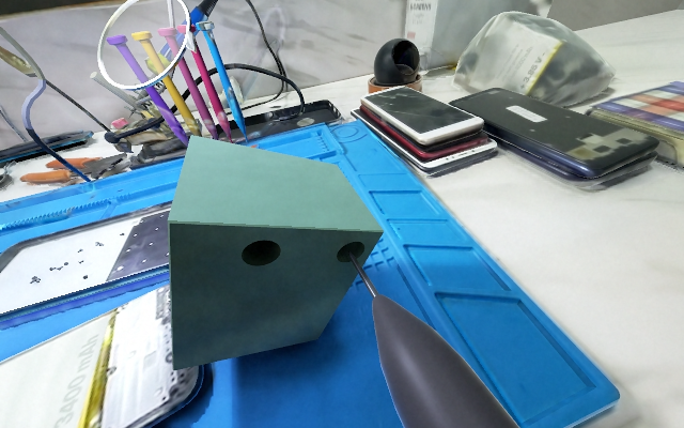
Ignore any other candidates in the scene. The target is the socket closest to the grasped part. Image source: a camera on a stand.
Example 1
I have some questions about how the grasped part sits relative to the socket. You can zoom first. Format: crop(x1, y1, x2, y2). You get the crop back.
crop(280, 210, 410, 340)
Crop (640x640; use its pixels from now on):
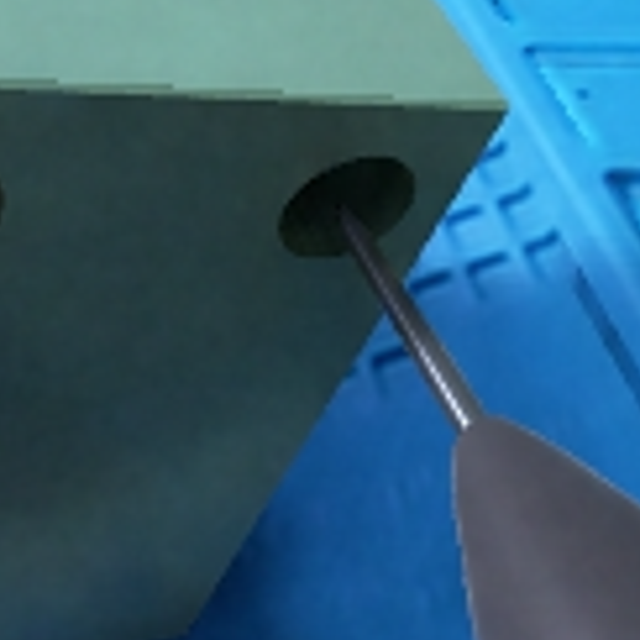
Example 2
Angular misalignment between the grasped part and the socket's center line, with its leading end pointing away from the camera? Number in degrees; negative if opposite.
+19
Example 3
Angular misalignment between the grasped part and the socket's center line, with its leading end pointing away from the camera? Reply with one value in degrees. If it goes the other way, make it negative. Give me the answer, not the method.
+19
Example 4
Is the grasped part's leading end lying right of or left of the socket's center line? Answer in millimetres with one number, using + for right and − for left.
-0.6
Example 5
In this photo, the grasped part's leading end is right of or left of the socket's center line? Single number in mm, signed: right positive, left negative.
-0.6
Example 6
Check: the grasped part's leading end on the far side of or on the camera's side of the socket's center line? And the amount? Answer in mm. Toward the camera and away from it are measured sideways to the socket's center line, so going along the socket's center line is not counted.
1.6 mm to the camera's side
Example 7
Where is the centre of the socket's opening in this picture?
(348, 209)
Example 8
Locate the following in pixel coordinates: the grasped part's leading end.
(338, 208)
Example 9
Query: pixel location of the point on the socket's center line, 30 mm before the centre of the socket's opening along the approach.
(564, 630)
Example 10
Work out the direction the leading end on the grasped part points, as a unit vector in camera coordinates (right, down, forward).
[-0.29, -0.36, 0.89]
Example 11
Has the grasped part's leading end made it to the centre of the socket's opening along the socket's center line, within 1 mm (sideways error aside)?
yes
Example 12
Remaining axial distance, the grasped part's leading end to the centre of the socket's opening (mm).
0.7 mm
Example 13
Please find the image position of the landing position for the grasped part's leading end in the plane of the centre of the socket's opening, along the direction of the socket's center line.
(334, 201)
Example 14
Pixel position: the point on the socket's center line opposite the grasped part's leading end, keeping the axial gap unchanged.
(352, 216)
